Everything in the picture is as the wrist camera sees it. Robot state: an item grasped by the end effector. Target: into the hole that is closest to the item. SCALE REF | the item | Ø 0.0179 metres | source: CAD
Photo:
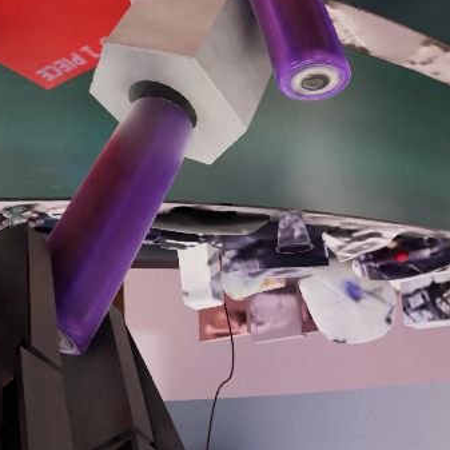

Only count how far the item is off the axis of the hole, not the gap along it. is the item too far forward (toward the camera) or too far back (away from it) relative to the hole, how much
too far back, 1.8 mm

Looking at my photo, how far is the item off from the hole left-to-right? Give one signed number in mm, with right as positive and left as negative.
+1.7 mm

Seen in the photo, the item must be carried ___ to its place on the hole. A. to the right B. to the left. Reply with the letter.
B

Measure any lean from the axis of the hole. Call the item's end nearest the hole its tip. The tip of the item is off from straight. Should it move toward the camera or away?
toward

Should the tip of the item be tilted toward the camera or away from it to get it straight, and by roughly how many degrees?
Toward the camera, 12.0°

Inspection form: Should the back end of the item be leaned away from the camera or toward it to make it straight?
The back end should be leaned 12.0° away from the camera.
